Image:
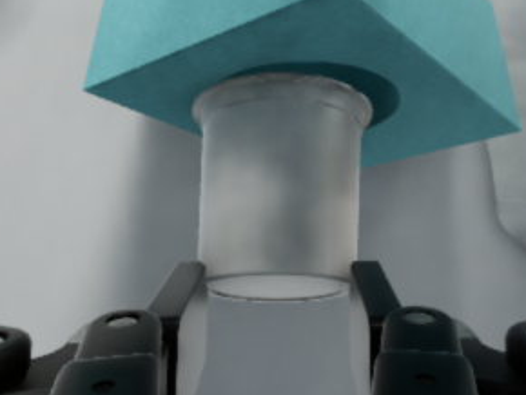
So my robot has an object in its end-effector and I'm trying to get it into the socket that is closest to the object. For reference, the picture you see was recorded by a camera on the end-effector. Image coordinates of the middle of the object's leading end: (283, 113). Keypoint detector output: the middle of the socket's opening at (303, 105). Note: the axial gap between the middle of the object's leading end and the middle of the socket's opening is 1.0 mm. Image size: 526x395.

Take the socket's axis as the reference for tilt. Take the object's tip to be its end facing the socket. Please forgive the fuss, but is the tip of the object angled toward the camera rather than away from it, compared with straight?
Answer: No
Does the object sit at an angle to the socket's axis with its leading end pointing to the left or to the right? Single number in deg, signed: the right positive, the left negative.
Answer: 1
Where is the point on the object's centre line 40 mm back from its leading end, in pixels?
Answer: (277, 271)
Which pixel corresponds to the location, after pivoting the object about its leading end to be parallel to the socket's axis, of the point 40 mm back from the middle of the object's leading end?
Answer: (280, 272)
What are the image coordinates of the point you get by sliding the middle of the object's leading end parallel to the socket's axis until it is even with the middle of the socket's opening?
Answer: (283, 110)
